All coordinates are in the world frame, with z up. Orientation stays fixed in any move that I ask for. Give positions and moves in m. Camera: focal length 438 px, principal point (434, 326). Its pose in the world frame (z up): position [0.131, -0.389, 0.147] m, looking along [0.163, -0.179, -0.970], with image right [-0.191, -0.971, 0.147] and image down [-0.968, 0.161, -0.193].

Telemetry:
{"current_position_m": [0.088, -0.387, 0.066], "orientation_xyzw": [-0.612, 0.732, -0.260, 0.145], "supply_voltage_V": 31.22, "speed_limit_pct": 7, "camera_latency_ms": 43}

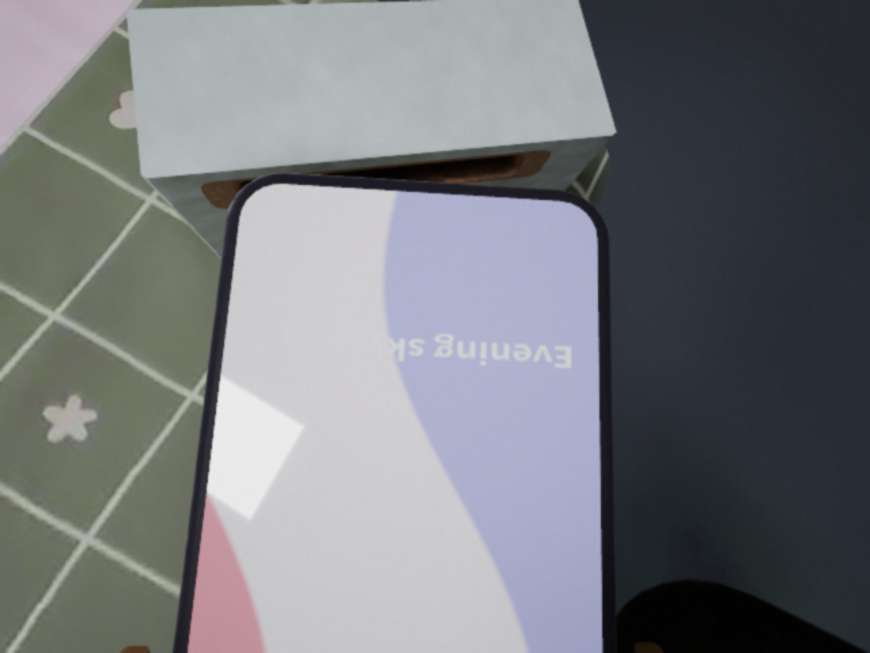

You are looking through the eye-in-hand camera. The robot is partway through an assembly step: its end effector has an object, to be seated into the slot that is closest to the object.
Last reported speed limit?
7%
